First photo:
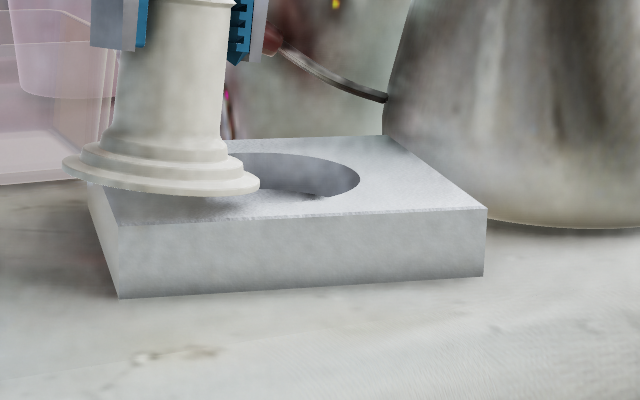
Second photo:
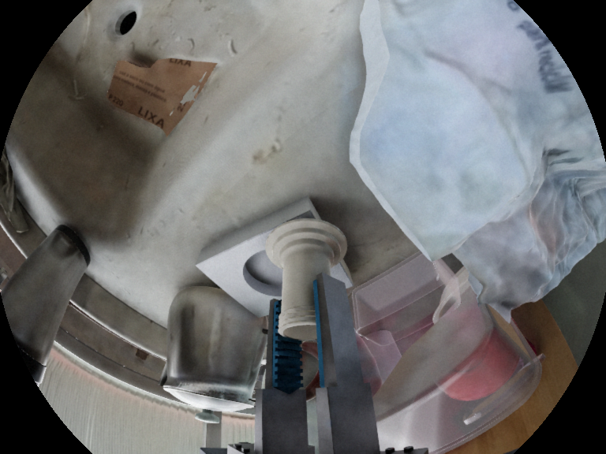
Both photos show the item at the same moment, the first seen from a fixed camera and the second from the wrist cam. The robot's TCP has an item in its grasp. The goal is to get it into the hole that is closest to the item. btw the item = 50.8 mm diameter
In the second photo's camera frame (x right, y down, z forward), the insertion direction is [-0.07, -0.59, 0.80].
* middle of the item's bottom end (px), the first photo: [161, 177]
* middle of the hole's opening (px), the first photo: [261, 175]
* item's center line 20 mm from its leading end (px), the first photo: [169, 100]
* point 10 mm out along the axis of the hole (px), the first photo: [262, 140]
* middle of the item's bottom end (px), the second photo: [306, 248]
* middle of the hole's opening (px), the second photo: [279, 275]
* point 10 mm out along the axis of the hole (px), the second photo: [279, 285]
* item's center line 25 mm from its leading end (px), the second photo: [307, 283]
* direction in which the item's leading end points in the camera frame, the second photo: [-0.01, -0.69, 0.73]
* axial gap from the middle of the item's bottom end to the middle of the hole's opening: 5.8 mm
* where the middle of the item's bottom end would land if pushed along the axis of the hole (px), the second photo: [305, 242]
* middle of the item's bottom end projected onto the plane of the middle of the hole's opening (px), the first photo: [161, 198]
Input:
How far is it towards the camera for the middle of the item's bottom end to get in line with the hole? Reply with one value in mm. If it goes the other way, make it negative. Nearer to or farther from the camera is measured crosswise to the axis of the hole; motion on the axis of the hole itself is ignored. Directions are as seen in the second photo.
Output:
-30.6
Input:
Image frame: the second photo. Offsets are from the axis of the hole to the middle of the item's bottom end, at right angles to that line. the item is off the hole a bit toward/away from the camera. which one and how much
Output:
toward, 30.6 mm
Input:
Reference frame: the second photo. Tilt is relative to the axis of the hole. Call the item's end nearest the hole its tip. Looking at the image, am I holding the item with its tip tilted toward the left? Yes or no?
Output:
No
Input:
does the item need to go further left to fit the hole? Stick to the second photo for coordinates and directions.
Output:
yes
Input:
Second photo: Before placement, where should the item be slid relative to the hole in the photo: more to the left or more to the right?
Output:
It should be slid more to the left.
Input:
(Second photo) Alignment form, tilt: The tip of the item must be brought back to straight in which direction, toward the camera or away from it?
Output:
The tip must be brought back 7° away from the camera.
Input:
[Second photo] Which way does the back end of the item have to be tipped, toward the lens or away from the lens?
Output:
Toward the lens
